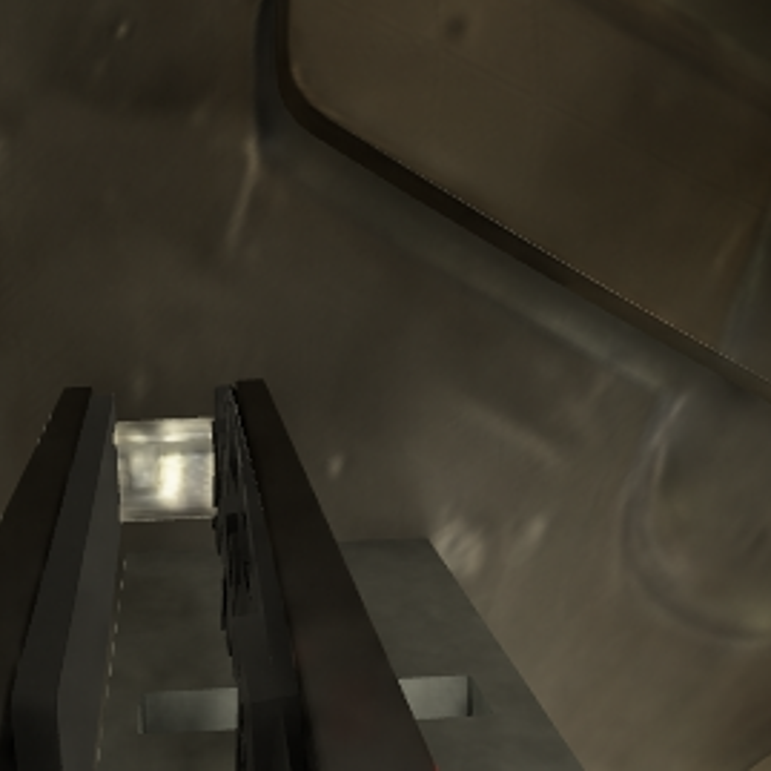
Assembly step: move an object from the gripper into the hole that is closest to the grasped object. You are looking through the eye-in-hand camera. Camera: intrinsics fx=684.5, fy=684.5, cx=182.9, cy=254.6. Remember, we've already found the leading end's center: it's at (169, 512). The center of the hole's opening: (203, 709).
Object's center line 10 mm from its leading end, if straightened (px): (165, 442)
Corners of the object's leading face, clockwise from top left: (112, 505), (225, 499), (228, 519), (110, 525)

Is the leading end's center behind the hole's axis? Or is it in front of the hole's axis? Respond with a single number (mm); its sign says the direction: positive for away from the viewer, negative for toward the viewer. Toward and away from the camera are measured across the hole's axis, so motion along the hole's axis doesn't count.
-0.4
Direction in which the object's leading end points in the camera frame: [0.04, 0.97, 0.24]

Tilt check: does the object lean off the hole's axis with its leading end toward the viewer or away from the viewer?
Away

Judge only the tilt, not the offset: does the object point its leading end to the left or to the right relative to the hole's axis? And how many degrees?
Left, 0.6°
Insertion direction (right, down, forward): [0.05, 0.99, 0.13]
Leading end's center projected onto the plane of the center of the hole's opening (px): (181, 713)
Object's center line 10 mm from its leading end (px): (166, 446)
